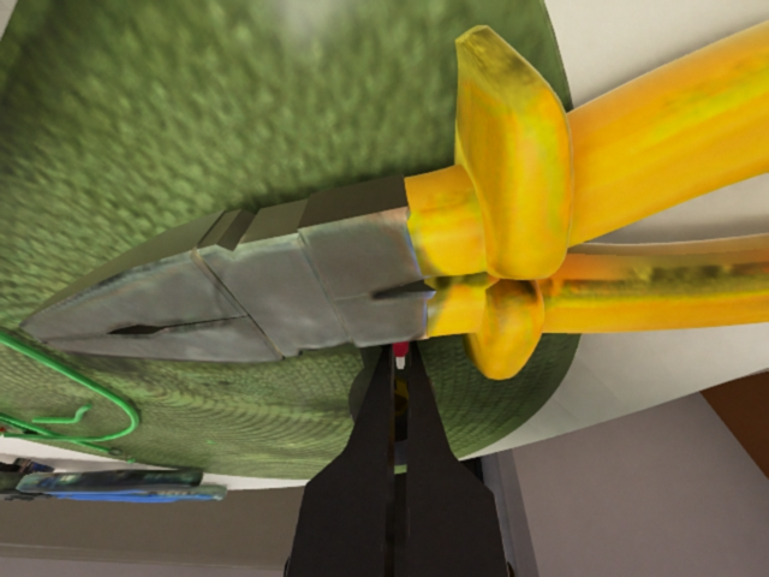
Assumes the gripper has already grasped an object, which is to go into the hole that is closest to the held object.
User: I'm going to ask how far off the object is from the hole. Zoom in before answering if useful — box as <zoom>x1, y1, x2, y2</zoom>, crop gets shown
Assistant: <zoom>350, 320, 480, 450</zoom>
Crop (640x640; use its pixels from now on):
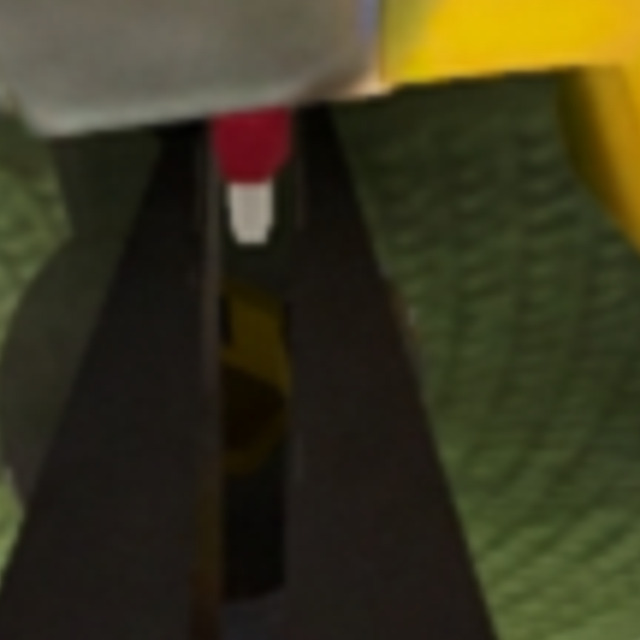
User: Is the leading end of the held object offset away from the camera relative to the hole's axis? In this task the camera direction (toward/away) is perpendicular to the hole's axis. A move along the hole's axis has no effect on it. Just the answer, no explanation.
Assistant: yes
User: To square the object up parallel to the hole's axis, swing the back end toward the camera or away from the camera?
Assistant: away
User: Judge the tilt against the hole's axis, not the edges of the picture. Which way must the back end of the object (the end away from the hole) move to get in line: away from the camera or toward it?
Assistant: Away from the camera
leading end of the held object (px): (250, 230)
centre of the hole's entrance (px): (206, 369)
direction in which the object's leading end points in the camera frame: [0.06, 0.66, 0.75]
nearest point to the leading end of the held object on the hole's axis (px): (203, 349)
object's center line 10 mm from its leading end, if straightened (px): (239, 133)
